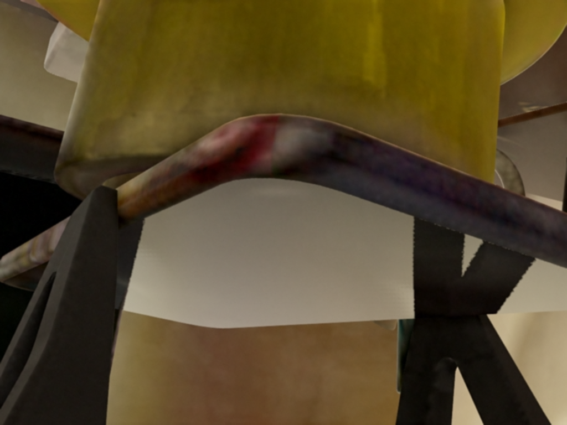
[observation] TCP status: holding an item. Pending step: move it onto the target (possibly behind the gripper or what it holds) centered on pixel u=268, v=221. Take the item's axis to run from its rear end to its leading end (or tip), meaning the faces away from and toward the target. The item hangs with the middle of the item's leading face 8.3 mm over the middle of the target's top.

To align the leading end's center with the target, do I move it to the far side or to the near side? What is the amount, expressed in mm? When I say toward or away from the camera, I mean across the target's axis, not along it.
near side, 5.7 mm

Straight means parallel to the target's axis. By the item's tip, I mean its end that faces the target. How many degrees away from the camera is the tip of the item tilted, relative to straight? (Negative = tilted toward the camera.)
5°

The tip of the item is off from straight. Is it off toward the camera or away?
away

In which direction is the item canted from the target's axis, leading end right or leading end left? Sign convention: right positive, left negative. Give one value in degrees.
0

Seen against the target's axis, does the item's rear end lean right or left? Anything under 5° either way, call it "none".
none

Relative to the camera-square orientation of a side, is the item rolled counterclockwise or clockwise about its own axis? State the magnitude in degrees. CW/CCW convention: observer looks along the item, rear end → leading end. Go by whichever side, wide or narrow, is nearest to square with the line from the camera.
clockwise, 27°

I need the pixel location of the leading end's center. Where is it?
(236, 256)

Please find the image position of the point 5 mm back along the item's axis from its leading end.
(232, 278)

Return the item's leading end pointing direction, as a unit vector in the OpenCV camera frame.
[0.14, -0.95, 0.29]

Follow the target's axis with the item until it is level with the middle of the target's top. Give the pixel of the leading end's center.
(242, 221)
